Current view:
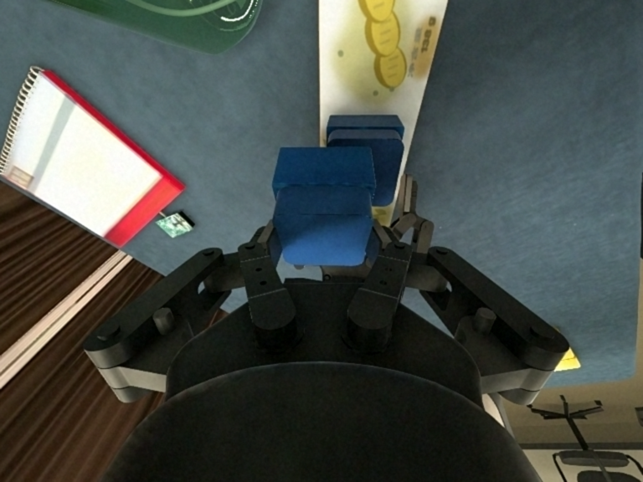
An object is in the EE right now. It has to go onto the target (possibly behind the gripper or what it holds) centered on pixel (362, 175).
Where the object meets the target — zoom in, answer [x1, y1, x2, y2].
[180, 0, 460, 280]
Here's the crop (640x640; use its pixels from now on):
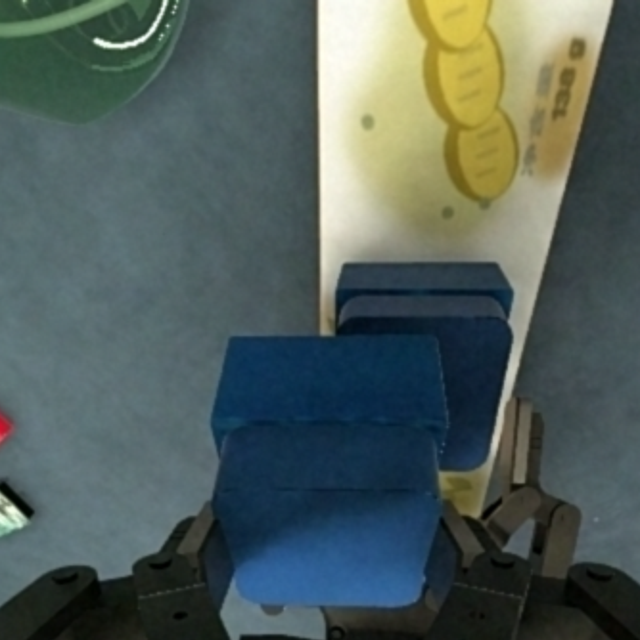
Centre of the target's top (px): (416, 401)
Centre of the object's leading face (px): (332, 417)
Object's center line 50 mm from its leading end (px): (328, 530)
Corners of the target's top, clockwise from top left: (333, 314), (519, 316), (486, 473), (335, 468)
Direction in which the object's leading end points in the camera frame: [0.03, -0.83, 0.56]
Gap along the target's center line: 11 mm
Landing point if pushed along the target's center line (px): (335, 403)

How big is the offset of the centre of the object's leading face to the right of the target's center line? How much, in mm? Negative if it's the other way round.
-29

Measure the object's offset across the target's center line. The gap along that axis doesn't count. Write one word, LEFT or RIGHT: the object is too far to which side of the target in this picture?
LEFT

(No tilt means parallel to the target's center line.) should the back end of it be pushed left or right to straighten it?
left

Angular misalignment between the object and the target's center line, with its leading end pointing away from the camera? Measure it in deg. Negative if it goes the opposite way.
-14

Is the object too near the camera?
No
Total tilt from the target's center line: 15 degrees
